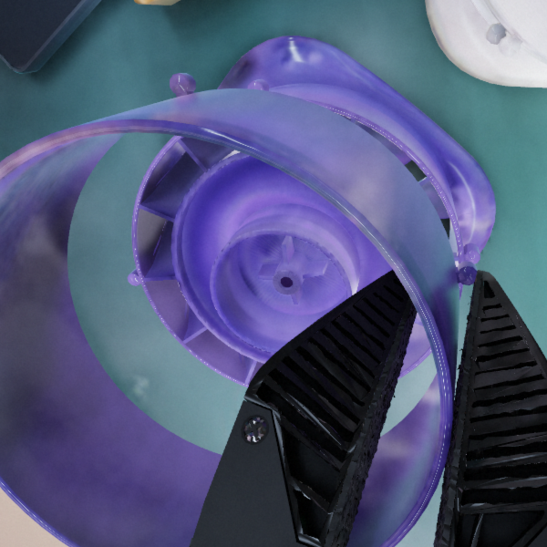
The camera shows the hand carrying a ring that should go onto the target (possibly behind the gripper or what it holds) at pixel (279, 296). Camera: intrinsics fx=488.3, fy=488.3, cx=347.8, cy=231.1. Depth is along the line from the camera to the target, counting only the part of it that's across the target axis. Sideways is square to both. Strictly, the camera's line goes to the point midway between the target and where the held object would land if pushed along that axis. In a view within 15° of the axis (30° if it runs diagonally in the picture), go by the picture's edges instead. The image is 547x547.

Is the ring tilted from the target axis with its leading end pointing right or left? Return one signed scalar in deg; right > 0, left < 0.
4

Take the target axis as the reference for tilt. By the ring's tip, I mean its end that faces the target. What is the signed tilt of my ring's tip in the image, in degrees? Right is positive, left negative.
4°

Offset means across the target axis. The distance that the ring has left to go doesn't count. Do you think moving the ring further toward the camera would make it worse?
Yes

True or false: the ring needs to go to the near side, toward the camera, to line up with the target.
False

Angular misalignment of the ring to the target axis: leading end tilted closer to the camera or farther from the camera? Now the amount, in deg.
6 degrees farther

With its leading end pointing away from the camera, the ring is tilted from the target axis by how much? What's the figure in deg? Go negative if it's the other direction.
6
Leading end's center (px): (250, 301)
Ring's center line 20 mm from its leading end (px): (226, 332)
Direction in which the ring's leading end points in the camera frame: [0.14, -0.29, 0.95]
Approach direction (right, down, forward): [0.13, -0.40, 0.91]
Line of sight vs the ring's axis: 32 degrees
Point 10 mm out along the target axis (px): (271, 312)
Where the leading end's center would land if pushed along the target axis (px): (263, 278)
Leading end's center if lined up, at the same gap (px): (267, 320)
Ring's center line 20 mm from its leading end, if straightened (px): (227, 340)
